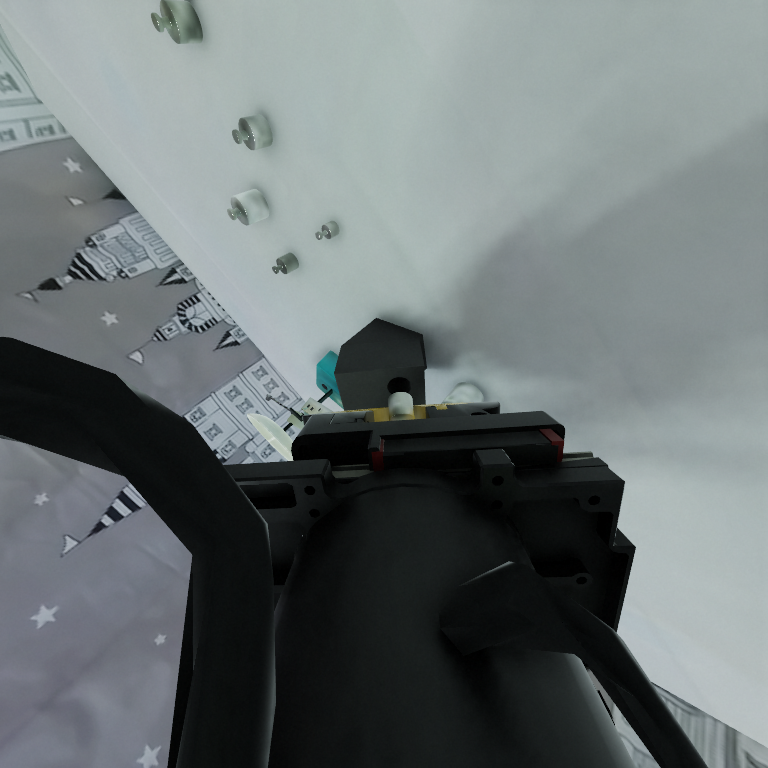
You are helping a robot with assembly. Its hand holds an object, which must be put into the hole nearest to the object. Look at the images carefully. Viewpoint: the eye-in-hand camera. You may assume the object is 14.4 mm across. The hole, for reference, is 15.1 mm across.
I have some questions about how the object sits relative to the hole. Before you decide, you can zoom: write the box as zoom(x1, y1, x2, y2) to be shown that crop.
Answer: zoom(340, 350, 440, 450)
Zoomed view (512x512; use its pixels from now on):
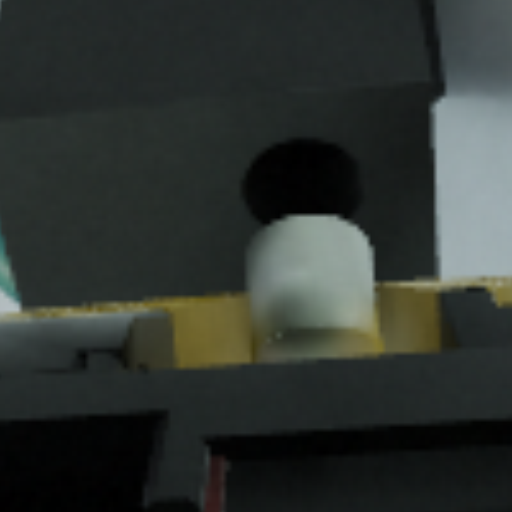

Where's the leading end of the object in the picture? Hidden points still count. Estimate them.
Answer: (307, 249)

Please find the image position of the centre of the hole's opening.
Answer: (303, 188)

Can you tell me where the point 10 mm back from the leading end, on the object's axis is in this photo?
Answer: (313, 322)

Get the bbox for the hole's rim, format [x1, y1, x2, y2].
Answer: [242, 139, 365, 236]

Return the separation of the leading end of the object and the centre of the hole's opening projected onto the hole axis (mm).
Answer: 13

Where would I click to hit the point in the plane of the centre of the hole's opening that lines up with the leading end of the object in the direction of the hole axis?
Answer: (303, 178)

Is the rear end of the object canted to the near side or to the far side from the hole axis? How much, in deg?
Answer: 14° to the far side

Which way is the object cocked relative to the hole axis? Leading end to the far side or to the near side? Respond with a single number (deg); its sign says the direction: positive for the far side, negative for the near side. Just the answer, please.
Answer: -14
